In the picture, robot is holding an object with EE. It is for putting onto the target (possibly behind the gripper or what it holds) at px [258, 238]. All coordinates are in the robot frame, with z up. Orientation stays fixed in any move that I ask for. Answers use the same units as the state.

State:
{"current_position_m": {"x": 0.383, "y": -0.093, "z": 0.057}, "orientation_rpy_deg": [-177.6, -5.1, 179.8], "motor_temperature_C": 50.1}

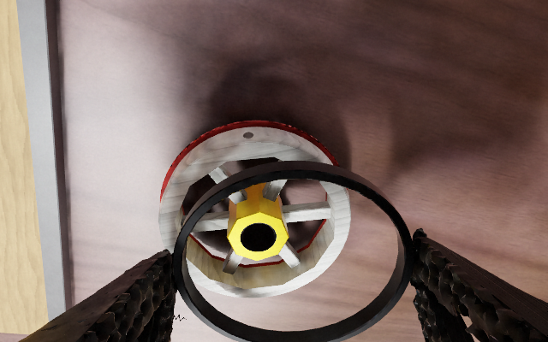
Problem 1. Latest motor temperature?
50.1 C
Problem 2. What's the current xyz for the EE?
{"x": 0.383, "y": -0.093, "z": 0.057}
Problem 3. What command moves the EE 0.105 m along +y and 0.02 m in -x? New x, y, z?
{"x": 0.363, "y": 0.012, "z": 0.057}
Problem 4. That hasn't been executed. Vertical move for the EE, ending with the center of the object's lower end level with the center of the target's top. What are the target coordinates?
{"x": 0.383, "y": -0.093, "z": 0.050}
